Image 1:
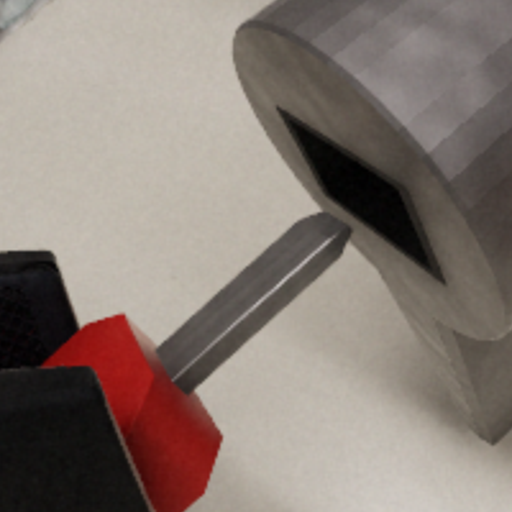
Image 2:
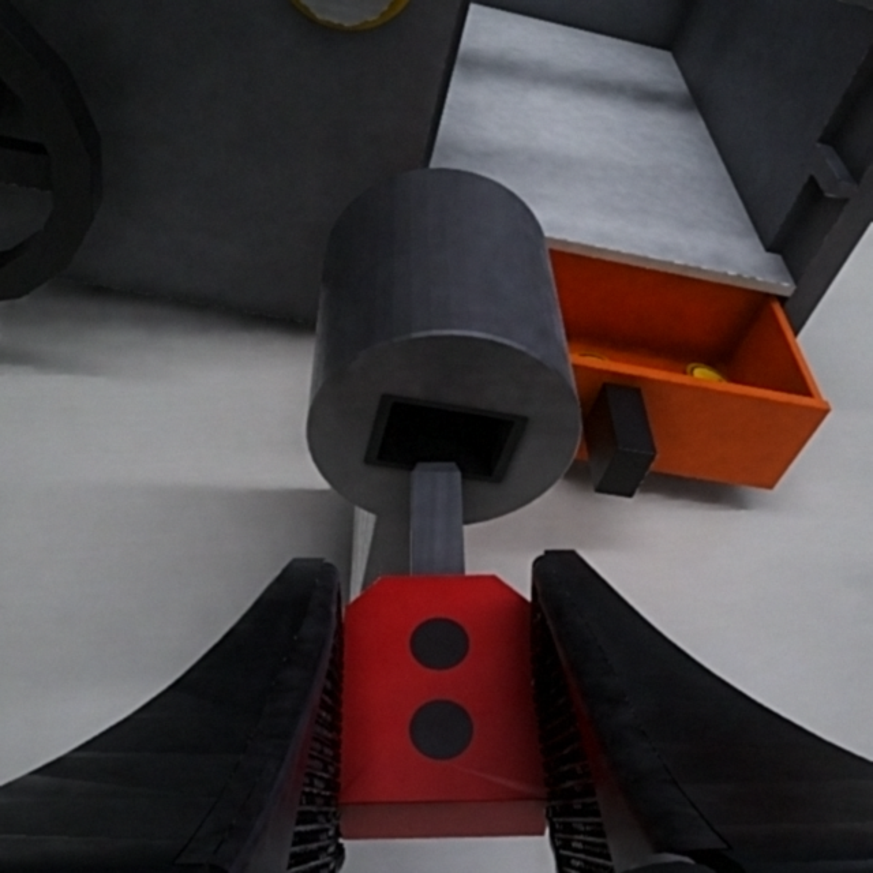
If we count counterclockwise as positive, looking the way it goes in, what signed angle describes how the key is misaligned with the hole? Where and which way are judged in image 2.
14°
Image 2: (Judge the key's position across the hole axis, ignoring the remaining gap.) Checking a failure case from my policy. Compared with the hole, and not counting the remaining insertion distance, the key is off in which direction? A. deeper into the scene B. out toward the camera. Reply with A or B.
A
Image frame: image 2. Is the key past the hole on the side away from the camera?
Yes
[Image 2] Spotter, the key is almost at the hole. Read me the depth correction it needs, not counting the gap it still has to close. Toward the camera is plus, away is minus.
+2.0 mm
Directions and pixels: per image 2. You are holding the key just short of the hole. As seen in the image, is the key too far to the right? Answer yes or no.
No
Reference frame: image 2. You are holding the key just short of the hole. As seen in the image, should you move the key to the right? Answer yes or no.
Yes
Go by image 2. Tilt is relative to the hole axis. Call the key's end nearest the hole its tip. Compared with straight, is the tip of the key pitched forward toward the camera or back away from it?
The tip is pitched forward toward the camera.
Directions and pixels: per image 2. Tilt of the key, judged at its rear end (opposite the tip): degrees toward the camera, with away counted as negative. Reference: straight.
-2°
